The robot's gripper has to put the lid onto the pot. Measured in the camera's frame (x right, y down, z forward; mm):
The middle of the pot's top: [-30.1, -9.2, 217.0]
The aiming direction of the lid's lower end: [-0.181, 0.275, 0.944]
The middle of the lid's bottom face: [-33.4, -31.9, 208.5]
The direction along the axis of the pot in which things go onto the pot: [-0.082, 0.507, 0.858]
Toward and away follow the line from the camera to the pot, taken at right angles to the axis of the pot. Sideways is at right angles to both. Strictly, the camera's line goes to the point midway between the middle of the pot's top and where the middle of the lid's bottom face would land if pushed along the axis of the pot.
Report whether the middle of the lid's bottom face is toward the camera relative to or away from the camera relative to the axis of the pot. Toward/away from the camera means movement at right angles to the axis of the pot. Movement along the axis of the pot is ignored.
away
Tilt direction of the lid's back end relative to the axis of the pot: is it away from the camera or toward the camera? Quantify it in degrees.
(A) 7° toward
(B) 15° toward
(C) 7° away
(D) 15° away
B
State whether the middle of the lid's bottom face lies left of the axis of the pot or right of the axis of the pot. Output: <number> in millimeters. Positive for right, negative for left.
-2.6
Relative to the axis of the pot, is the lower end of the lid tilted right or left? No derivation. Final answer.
left
